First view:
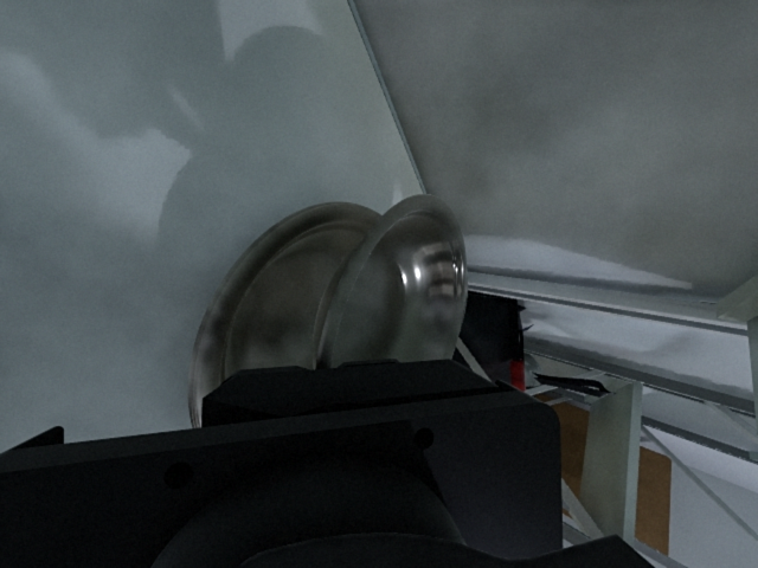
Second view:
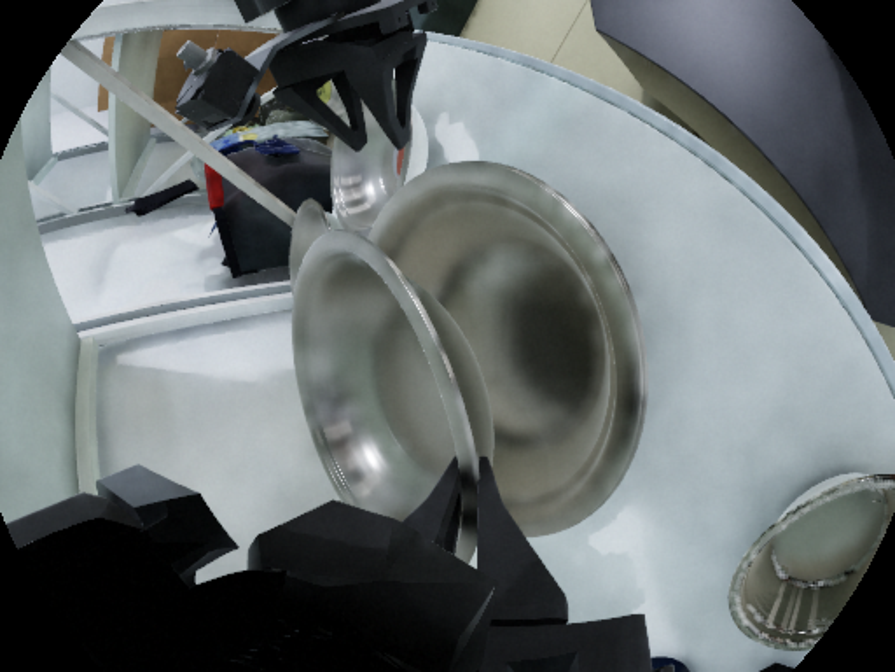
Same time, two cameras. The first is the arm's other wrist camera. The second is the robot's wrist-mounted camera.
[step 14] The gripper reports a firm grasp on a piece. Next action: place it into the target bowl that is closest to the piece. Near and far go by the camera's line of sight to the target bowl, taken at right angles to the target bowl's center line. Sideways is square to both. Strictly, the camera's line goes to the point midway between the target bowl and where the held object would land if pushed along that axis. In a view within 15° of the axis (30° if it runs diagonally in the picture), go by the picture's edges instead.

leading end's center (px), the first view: (369, 315)
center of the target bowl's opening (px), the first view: (351, 340)
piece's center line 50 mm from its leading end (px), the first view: (414, 329)
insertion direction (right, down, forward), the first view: [-0.79, -0.16, 0.58]
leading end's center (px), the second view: (421, 394)
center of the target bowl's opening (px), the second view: (444, 368)
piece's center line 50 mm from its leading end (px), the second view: (356, 415)
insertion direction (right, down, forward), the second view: [0.75, -0.18, 0.64]
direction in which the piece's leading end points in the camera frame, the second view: [0.75, -0.17, 0.64]
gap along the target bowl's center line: 6.4 mm
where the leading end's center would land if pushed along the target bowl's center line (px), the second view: (428, 392)
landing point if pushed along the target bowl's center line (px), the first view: (364, 313)
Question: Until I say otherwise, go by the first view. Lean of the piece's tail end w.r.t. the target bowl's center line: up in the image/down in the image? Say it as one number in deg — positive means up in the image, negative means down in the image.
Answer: -1
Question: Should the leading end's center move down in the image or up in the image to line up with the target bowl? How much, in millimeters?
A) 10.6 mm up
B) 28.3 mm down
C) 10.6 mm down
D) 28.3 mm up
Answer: B
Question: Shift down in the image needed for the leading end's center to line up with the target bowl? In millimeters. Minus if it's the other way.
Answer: 28.3
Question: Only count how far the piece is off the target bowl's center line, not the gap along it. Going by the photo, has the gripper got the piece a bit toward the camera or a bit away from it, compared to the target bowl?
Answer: A bit away from the camera, 4.9 mm.
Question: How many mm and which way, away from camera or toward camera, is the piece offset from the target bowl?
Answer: 4.9 mm away from the camera.
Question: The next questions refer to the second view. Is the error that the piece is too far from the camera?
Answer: Yes
